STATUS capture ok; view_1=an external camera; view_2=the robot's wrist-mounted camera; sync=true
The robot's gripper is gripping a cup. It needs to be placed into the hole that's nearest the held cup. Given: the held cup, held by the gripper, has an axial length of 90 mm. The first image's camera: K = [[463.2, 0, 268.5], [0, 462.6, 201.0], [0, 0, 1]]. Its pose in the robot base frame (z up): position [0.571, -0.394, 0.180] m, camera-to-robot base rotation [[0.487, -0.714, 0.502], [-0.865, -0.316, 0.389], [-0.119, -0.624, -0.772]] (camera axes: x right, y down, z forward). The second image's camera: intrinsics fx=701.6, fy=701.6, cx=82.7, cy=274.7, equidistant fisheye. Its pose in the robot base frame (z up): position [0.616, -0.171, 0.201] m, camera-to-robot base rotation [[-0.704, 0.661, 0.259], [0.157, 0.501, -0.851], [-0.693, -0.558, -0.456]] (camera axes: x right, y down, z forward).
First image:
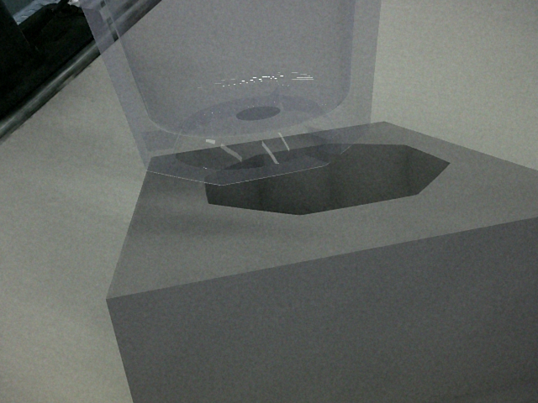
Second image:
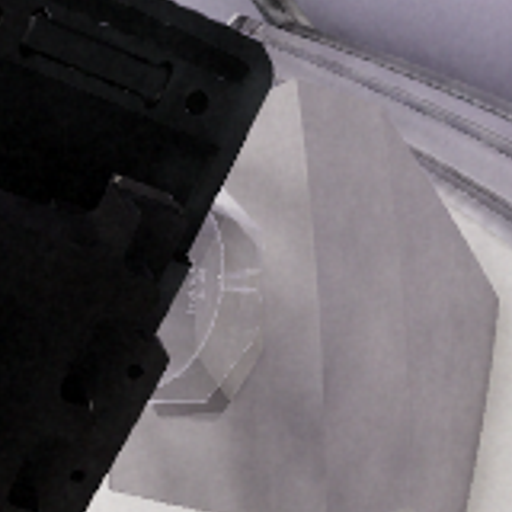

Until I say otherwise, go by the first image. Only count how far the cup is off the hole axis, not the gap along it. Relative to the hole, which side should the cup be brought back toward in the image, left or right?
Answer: Right
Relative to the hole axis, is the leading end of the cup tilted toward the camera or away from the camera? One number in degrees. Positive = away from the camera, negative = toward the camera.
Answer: 9
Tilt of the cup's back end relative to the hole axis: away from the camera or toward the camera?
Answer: Toward
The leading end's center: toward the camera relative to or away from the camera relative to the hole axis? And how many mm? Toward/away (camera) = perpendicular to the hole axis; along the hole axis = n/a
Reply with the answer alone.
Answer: Toward, 6 mm
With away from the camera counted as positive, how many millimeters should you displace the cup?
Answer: 6 mm
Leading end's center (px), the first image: (253, 135)
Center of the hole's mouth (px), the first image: (319, 170)
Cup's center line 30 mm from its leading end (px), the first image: (238, 27)
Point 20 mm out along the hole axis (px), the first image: (313, 105)
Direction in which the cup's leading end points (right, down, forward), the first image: [0.12, 0.88, 0.46]
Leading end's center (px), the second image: (184, 293)
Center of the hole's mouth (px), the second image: (182, 308)
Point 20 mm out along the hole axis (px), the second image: (130, 307)
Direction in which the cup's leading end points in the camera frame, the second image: [0.84, 0.19, 0.50]
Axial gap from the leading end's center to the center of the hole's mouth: 14 mm
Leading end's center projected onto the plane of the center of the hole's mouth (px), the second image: (221, 294)
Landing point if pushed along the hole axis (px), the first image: (259, 182)
